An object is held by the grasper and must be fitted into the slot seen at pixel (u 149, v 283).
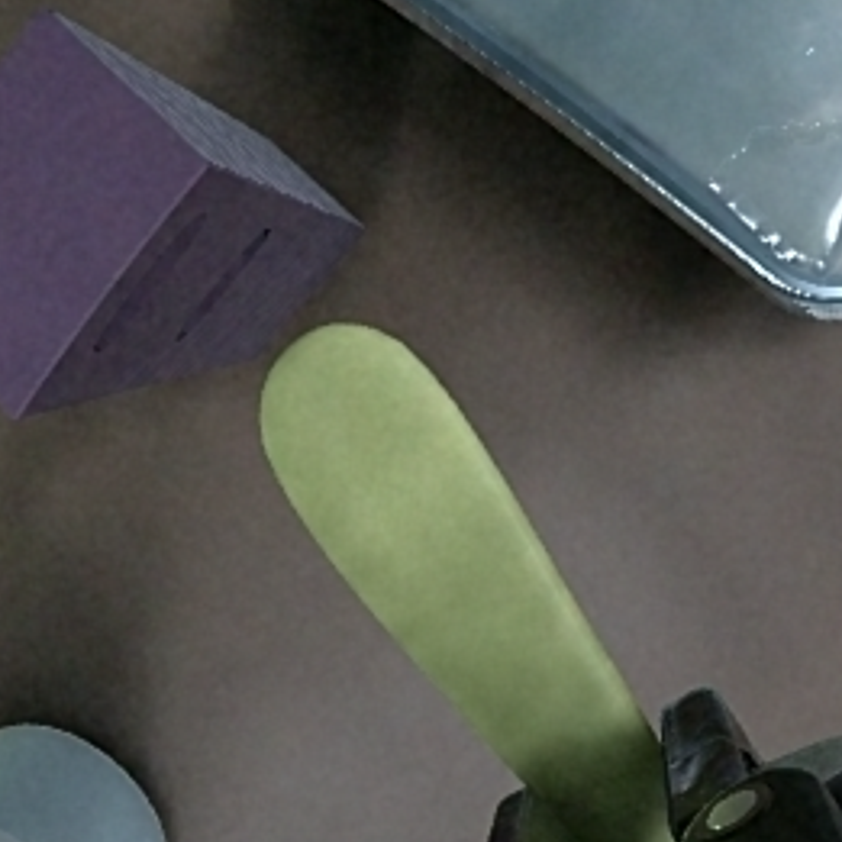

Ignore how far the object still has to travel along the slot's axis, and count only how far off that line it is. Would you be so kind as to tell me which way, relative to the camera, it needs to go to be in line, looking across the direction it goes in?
Away from the camera
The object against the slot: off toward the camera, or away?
toward the camera
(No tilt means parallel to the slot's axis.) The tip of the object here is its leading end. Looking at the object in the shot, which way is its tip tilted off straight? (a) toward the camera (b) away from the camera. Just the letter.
b
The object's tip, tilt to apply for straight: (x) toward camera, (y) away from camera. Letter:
x
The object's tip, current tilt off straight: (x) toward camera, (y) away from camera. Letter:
y
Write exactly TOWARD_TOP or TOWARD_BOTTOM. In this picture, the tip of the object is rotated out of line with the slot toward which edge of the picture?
TOWARD_TOP
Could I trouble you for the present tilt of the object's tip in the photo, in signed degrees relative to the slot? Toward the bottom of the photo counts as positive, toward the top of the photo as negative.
-14°
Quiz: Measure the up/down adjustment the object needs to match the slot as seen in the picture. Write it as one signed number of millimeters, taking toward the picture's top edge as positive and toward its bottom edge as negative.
-7.5 mm
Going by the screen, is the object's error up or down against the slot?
The error is up on the screen.
